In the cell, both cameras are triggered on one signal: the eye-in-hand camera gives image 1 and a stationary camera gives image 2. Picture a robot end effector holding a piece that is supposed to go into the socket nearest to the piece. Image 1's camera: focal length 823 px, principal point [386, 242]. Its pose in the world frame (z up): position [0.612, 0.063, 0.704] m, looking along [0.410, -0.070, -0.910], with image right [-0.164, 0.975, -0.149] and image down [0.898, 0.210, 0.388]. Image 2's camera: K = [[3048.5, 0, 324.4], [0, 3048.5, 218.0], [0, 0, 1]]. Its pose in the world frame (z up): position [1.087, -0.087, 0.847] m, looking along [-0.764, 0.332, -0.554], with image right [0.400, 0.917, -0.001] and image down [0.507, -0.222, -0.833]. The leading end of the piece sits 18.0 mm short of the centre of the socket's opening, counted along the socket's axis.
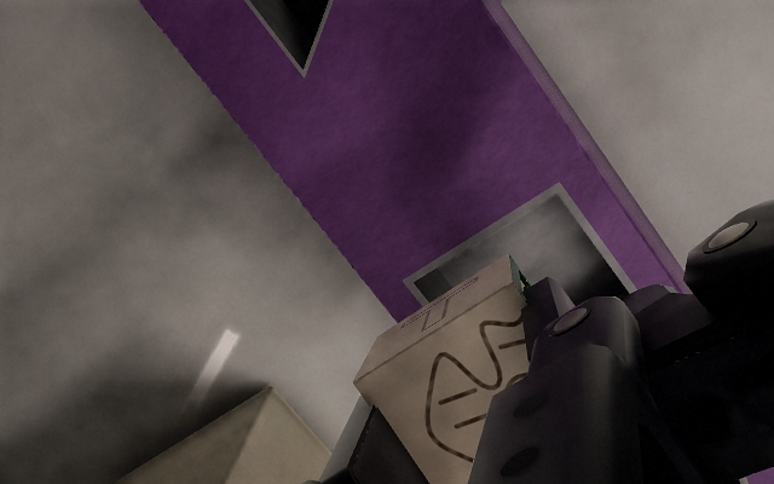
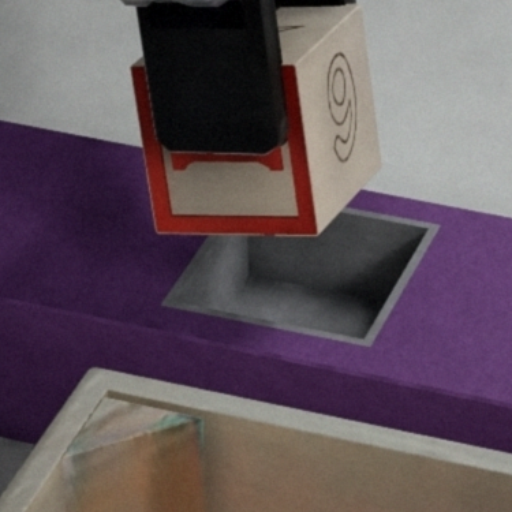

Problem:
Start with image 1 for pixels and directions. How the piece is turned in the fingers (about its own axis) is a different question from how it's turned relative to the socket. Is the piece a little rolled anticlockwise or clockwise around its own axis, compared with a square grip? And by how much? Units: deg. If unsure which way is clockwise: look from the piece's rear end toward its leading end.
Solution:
clockwise, 1 degree

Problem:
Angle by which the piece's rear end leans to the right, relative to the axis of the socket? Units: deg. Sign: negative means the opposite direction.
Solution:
1

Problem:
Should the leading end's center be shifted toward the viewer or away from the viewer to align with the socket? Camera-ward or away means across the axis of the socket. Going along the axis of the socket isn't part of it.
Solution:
toward

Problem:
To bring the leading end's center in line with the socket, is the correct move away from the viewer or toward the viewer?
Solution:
toward

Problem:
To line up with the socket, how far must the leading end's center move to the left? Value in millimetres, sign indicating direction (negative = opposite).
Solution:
-8.5

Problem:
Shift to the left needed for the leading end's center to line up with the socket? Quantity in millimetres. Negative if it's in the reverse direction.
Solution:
-8.5

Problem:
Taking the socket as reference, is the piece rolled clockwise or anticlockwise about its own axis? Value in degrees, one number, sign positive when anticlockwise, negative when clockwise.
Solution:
-1

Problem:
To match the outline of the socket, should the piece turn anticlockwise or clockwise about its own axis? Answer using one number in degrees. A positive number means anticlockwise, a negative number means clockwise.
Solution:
1

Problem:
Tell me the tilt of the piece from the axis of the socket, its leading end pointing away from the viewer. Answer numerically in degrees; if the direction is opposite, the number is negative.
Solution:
14

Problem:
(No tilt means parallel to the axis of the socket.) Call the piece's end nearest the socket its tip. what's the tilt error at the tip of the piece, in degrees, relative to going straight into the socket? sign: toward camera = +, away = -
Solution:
-14°
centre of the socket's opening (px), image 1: [530, 302]
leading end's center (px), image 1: [484, 357]
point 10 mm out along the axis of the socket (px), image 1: [530, 325]
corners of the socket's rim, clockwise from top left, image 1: [413, 282], [557, 192], [650, 322], [505, 399]
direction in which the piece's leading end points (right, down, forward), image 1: [0.14, -0.15, 0.98]
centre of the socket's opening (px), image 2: [303, 264]
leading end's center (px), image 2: [270, 200]
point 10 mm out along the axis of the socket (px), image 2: [303, 216]
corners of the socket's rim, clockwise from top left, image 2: [247, 193], [428, 228], [363, 340], [173, 301]
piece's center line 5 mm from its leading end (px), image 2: [266, 172]
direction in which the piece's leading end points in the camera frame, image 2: [0.13, 0.92, 0.36]
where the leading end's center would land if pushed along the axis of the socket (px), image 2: [272, 288]
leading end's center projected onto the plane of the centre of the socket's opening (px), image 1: [488, 313]
